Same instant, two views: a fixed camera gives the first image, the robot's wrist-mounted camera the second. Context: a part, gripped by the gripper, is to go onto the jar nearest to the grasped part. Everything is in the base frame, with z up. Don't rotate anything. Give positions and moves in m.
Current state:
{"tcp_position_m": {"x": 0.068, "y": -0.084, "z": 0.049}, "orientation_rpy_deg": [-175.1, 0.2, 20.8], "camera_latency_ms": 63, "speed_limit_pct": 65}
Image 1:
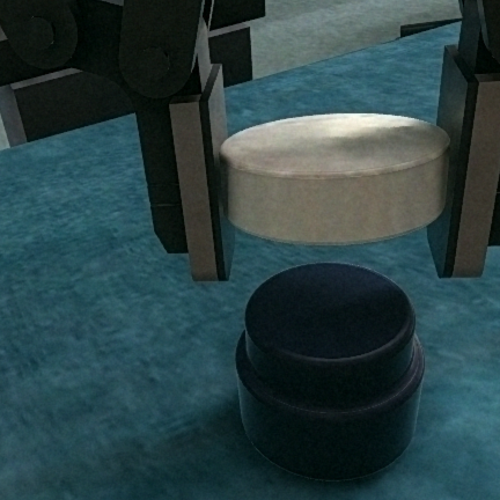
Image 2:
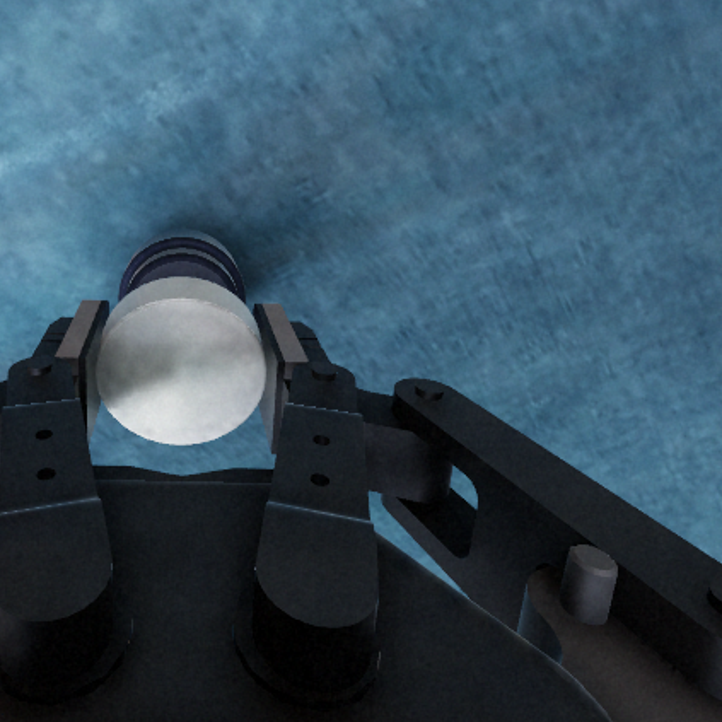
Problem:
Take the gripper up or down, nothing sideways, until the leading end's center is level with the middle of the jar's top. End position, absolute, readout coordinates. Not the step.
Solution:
{"x": 0.068, "y": -0.084, "z": 0.026}
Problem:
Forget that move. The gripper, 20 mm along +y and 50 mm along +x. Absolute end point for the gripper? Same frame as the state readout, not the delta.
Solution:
{"x": 0.118, "y": -0.064, "z": 0.049}
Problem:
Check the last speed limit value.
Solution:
65%
